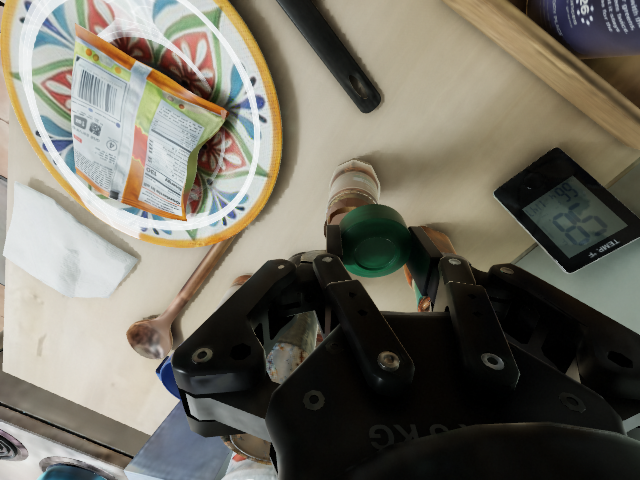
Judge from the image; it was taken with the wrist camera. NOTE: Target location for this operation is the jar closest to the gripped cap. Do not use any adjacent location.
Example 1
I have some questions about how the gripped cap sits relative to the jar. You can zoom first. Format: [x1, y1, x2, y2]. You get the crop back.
[280, 140, 430, 290]
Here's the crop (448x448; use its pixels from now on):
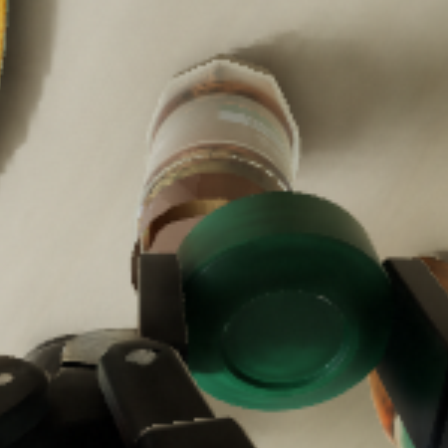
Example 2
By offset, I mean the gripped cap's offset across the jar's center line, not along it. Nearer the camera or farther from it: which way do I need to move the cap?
Farther from it.
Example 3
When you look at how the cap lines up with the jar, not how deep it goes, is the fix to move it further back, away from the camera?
Yes
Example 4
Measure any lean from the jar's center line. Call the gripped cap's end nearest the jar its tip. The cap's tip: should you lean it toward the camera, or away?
away
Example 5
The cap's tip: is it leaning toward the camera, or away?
toward
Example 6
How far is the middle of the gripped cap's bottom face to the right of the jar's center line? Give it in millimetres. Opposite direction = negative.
+13
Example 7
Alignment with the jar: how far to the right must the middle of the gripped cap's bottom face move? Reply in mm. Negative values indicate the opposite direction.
-13
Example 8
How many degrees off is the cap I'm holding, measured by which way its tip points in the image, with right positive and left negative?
-6°
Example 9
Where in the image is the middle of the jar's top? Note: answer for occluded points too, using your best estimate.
(208, 274)
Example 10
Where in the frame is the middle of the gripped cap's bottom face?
(271, 279)
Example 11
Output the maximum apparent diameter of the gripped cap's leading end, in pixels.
209
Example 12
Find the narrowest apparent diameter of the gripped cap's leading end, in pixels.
165
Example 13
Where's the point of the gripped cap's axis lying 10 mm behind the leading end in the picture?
(278, 310)
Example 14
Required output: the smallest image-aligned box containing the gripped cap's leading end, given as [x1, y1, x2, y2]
[169, 189, 376, 357]
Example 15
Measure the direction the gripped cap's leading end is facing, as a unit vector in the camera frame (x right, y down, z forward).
[0.02, -0.60, 0.80]
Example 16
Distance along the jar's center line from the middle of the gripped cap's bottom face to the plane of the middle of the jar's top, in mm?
18 mm
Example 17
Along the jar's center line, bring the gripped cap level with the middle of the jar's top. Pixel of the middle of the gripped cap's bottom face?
(270, 241)
